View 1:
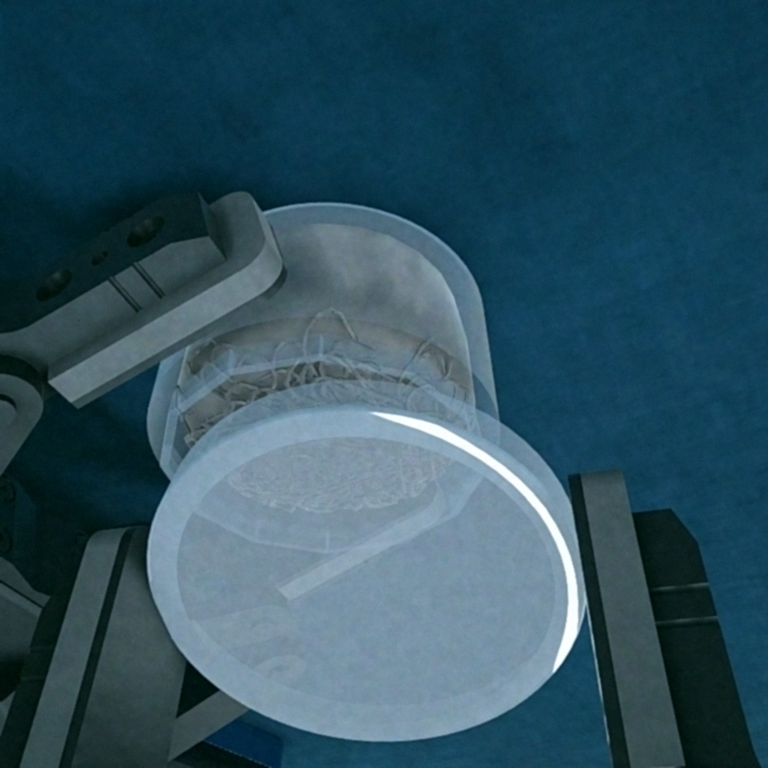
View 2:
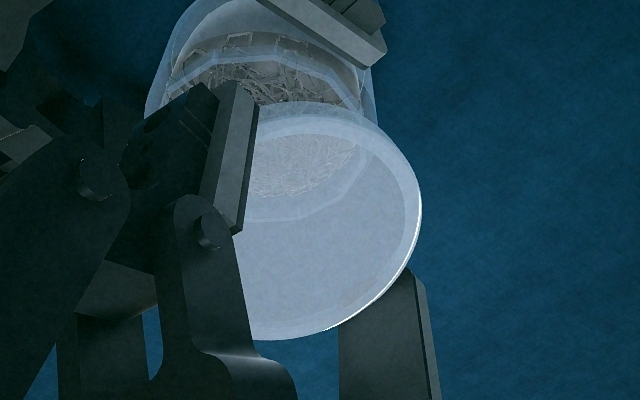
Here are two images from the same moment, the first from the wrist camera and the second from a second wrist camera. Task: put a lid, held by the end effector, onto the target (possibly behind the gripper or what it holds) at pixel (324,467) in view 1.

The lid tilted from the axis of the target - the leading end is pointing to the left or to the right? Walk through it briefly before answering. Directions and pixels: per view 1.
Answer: Leading end at x=367, y=562
10 mm back along its center line: x=360, y=613
If it were straight, that would be at x=367, y=627
The difference has a component of 7.3 px to the left
At about 7.45 px/mm, that's 7.3 / 7.45 = 1.0 mm
Its back end leans asin(1.0 / 10) = 6° that way, so its leading end points to the right
=> Right
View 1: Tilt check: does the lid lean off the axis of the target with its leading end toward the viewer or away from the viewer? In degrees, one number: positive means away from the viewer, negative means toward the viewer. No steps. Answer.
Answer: 18
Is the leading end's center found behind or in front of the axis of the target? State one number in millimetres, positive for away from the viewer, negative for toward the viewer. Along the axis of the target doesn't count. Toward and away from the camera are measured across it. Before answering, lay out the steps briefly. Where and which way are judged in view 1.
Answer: View 1: leading end at x=367, y=562, target at x=324, y=467
View 2: leading end at x=289, y=223, target at x=260, y=148
Let g be the gap along the axis, d the offset away from view 1's camera, and s the offset to the right in view 1
s ≈ 7.2 mm
In view 1 it looks 13.2 mm out along the axis: 0.8 g + 0.6 d - 0.02 s = 13.2
In view 2 it looks 8.3 mm across the axis (right is positive): -0.89 d + 0.46 s = 8.3
Solving: g = 20.9 mm, d = -5.6 mm
=> -5.6
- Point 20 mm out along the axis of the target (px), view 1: x=318, y=576
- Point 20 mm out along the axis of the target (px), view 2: x=254, y=205
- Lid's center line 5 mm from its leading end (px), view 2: x=293, y=235
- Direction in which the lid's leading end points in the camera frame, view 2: [-0.26, -0.52, 0.81]
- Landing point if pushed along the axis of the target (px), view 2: x=292, y=164
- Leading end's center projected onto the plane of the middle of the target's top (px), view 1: x=369, y=447
